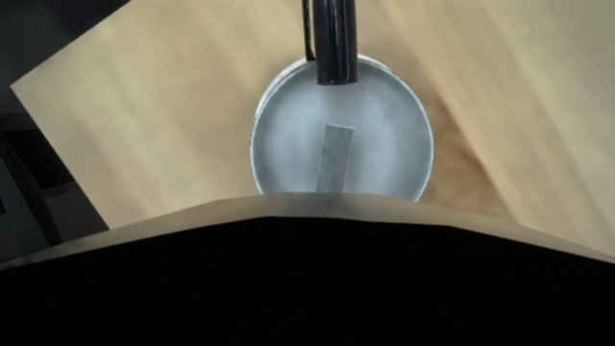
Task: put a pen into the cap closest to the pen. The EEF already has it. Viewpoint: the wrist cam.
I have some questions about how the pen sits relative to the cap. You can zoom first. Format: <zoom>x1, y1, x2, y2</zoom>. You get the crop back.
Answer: <zoom>250, 70, 390, 210</zoom>
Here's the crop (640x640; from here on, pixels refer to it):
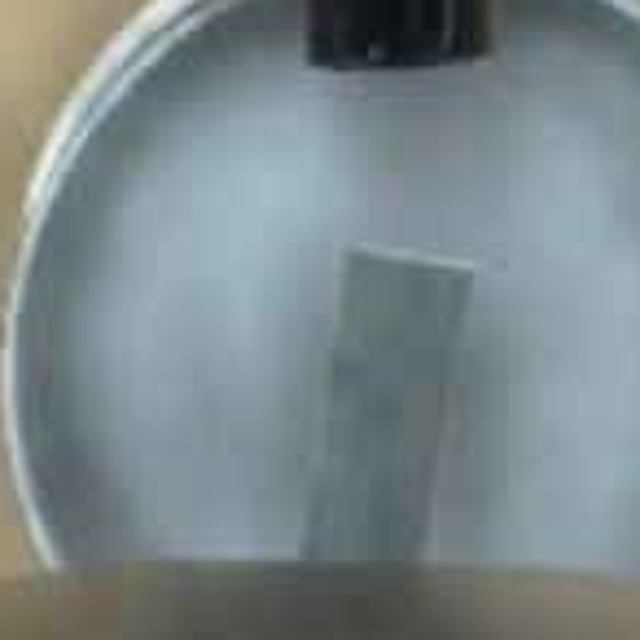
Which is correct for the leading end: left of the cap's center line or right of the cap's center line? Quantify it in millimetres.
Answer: 0.0 mm
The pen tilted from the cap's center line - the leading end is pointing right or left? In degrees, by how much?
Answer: 12 degrees right
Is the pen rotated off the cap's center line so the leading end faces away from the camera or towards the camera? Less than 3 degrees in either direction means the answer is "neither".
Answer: neither
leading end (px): (410, 257)
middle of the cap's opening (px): (401, 64)
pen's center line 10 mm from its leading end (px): (388, 401)
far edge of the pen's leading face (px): (410, 253)
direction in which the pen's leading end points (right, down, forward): [0.15, -0.98, -0.16]
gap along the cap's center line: 12.9 mm
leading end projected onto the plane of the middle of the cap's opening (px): (401, 64)
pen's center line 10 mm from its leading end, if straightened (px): (418, 403)
